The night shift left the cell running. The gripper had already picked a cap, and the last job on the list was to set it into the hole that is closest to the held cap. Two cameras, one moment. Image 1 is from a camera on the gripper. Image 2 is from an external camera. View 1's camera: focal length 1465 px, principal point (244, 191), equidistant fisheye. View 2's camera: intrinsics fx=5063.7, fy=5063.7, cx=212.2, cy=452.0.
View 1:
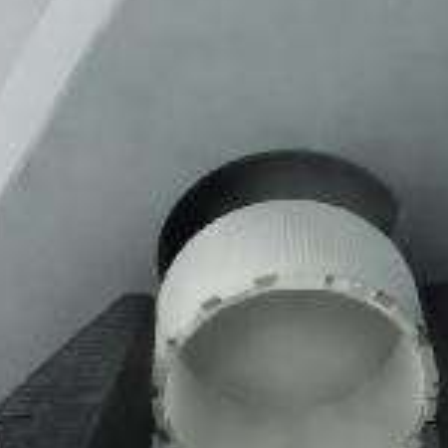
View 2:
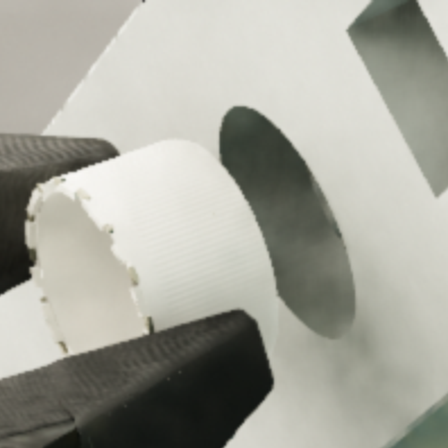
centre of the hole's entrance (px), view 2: (286, 223)
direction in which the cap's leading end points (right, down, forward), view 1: [-0.03, -0.47, 0.88]
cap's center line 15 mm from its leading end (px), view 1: (294, 383)
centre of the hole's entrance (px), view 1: (285, 258)
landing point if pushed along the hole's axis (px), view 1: (281, 259)
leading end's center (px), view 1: (287, 307)
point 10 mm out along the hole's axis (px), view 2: (216, 256)
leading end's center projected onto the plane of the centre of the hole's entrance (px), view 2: (284, 221)
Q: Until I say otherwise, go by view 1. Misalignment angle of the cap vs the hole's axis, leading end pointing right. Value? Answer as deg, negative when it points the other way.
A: +0.7
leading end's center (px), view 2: (219, 252)
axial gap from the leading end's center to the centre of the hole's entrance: 0.93 cm
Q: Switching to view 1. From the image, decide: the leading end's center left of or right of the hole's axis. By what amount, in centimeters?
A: left, 0.05 cm
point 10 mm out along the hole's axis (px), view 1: (291, 310)
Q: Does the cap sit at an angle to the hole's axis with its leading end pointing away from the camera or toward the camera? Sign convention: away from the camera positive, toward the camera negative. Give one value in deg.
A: +5.7
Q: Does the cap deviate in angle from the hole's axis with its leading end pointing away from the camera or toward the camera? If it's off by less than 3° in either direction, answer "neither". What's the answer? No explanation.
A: away
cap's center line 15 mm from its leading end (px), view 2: (111, 292)
